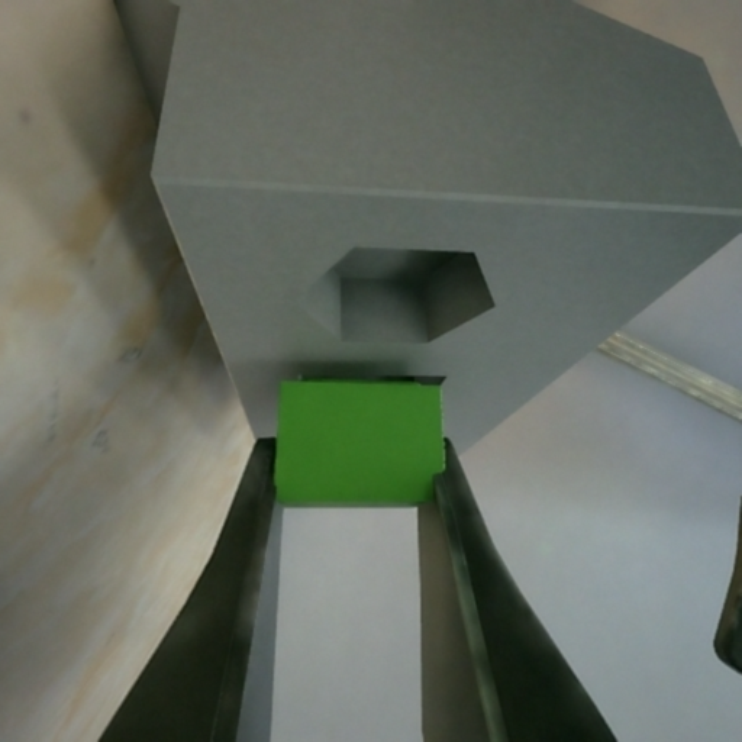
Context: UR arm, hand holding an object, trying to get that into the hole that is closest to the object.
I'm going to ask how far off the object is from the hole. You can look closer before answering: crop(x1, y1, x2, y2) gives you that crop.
crop(190, 180, 550, 540)
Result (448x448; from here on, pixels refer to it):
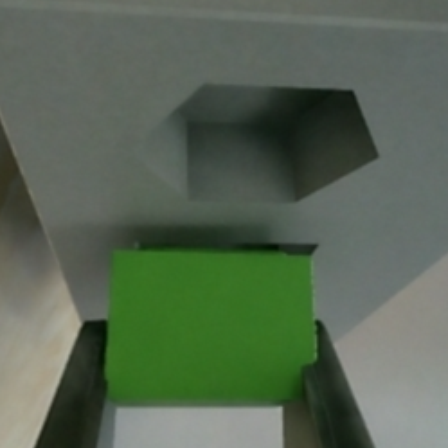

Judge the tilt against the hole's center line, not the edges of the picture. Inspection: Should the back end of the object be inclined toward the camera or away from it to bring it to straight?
The back end should be inclined 5° toward the camera.

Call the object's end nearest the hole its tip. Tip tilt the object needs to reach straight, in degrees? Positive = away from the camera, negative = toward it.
+5°

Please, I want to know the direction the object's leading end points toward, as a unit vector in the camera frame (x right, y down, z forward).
[0.00, -0.95, 0.30]

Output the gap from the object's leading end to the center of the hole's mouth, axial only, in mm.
3.4 mm

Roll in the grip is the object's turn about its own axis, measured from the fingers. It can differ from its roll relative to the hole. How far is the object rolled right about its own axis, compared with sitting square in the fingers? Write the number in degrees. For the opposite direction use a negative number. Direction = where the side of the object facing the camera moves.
+1

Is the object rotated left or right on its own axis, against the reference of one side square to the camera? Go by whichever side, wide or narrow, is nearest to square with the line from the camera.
Right

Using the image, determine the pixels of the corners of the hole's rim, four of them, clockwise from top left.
(134, 242), (319, 243), (282, 297), (137, 297)

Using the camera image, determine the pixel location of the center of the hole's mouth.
(218, 273)

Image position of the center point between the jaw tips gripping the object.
(201, 365)

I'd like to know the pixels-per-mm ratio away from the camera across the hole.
1.6

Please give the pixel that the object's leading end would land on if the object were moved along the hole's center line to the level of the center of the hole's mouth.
(204, 251)

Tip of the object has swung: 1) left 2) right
2

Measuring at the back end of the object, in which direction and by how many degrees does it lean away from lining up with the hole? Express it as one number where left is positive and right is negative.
+2°

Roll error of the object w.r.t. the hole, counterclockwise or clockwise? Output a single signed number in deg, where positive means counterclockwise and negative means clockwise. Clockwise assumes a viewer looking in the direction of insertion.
0

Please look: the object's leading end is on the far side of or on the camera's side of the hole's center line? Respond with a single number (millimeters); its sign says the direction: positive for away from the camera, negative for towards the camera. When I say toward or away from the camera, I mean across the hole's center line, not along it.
-12.9

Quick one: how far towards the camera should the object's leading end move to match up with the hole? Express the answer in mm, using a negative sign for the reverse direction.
-12.9

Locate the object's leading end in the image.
(204, 268)

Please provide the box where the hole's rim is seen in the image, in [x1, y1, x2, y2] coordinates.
[134, 242, 319, 297]

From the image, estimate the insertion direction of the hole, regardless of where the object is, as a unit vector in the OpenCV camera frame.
[-0.04, -0.92, 0.38]
